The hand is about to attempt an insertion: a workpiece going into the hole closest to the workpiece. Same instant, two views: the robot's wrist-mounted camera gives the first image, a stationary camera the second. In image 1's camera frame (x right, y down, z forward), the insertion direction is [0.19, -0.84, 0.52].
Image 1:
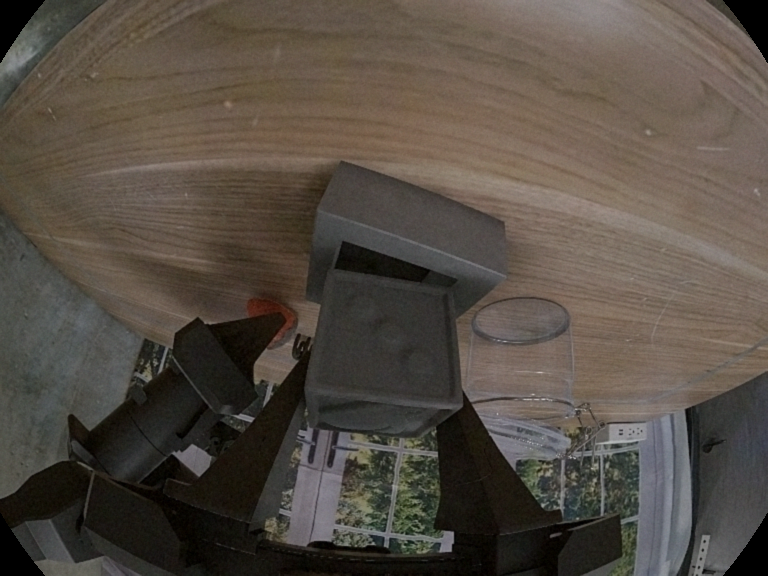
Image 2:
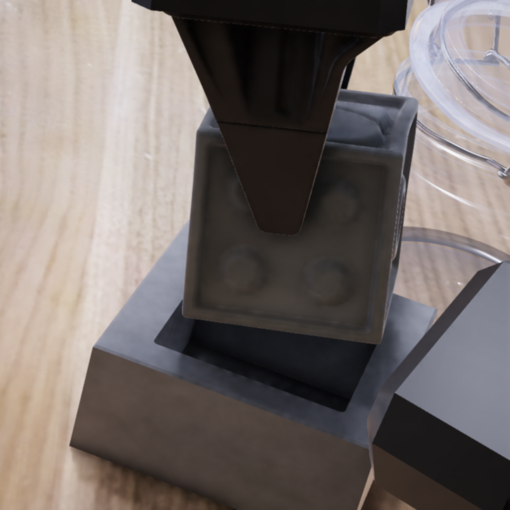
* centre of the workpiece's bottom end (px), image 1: (380, 313)
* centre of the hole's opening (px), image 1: (383, 289)
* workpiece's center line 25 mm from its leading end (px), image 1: (378, 358)
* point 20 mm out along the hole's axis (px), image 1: (375, 324)
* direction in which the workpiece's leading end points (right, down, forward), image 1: [0.04, -0.76, 0.65]
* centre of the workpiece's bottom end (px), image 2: (293, 295)
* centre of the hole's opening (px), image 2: (274, 331)
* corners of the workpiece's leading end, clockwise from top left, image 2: (215, 249), (397, 274), (380, 346), (180, 318)
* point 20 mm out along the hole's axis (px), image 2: (291, 272)
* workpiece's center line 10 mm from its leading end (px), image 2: (296, 263)
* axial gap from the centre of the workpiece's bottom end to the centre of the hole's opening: 1.21 cm
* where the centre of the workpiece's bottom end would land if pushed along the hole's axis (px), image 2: (283, 331)
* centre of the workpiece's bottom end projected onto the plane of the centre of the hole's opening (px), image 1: (385, 292)
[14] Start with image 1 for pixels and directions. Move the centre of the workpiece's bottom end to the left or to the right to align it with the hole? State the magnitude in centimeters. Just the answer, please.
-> 0.14 cm left
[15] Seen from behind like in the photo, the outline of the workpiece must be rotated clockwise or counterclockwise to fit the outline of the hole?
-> clockwise
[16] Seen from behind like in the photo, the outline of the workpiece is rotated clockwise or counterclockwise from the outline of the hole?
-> counterclockwise
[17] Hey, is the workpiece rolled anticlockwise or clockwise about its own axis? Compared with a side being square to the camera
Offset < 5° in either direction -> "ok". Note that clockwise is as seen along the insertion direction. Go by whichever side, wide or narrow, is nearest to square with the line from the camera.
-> clockwise
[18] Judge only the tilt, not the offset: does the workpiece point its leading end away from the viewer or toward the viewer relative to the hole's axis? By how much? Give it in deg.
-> 10° away
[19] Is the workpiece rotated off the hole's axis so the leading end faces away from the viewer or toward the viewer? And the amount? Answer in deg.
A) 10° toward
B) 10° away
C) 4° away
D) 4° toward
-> B
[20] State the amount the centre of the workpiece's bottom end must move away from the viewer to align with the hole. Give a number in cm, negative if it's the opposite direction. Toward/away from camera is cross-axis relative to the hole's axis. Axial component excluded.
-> -0.24
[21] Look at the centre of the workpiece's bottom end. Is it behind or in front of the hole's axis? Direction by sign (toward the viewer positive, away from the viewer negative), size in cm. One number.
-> -0.24
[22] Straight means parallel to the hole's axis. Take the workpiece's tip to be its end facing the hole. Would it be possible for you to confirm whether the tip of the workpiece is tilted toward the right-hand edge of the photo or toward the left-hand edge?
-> It is tilted toward the left-hand edge.
